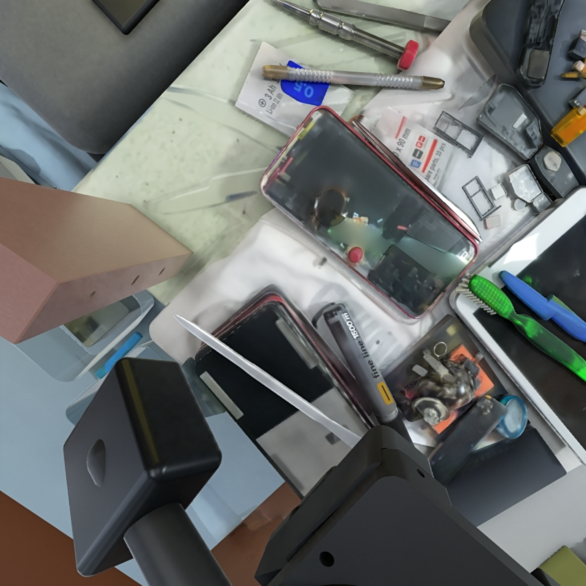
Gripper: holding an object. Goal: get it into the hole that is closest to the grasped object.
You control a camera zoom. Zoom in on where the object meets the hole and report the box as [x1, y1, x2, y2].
[110, 260, 230, 380]
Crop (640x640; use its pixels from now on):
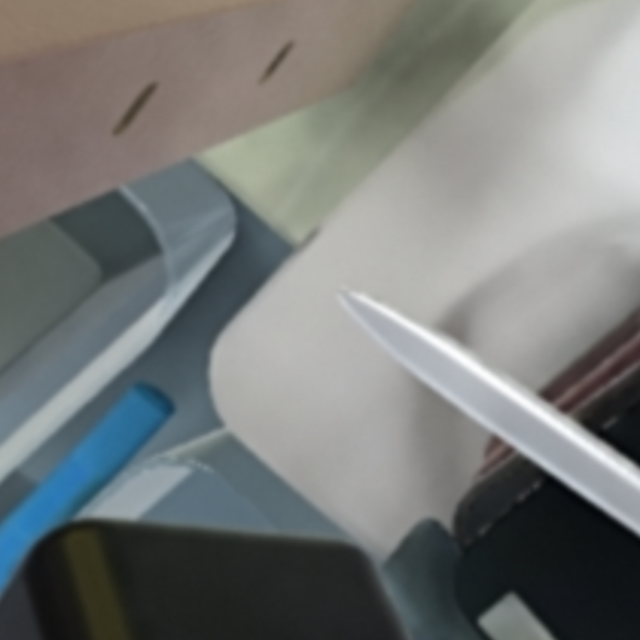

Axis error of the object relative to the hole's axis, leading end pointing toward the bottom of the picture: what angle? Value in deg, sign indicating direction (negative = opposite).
0

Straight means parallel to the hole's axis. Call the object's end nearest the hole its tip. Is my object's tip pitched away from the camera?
Yes.

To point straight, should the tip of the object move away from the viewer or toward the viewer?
toward
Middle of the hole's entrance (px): x=134, y=109
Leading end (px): x=339, y=290
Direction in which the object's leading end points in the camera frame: [-0.80, -0.59, -0.10]
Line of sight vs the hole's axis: 76°
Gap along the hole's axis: 26.2 mm
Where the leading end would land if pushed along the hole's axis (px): x=115, y=131
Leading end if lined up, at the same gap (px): x=357, y=268
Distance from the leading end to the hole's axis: 2.8 mm
